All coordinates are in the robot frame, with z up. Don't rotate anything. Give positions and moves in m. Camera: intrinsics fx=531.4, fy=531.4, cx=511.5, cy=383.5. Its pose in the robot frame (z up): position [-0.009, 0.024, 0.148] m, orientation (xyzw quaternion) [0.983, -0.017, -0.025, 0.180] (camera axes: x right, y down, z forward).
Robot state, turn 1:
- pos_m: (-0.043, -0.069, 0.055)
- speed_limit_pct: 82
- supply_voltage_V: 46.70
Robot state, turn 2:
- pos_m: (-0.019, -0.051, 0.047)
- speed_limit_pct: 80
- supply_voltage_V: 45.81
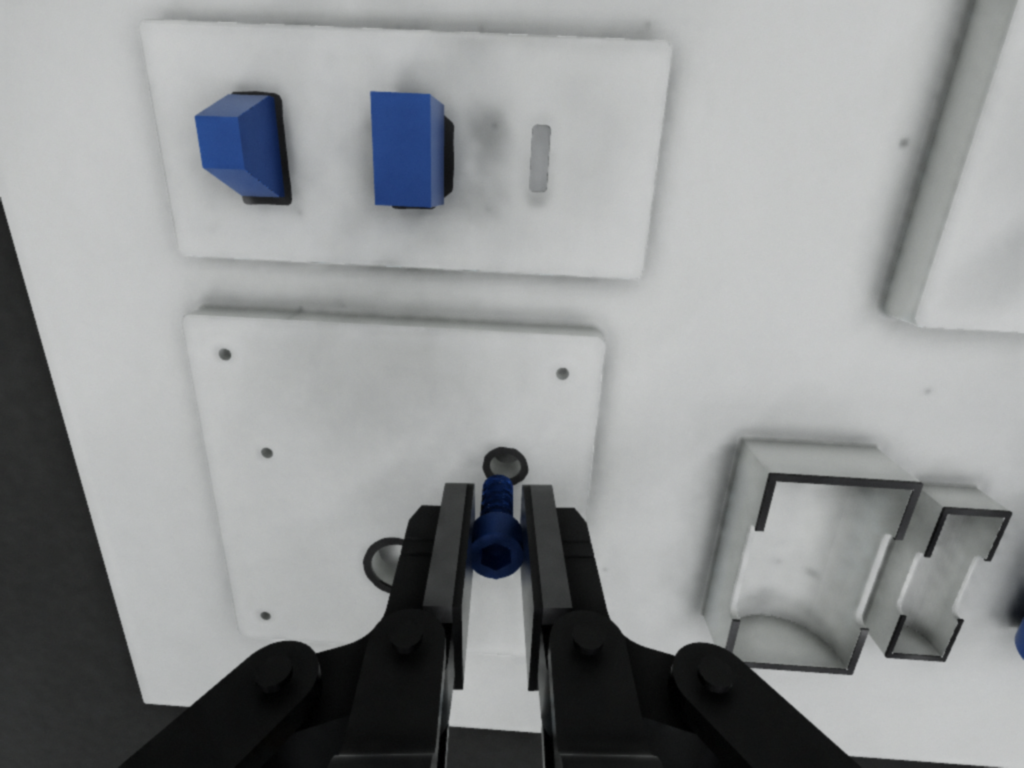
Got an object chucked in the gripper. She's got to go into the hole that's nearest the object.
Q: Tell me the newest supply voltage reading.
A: 45.81 V
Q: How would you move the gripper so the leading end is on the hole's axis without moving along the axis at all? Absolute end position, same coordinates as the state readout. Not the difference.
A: (-0.017, -0.050, 0.047)
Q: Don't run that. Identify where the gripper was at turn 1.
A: (-0.043, -0.069, 0.055)
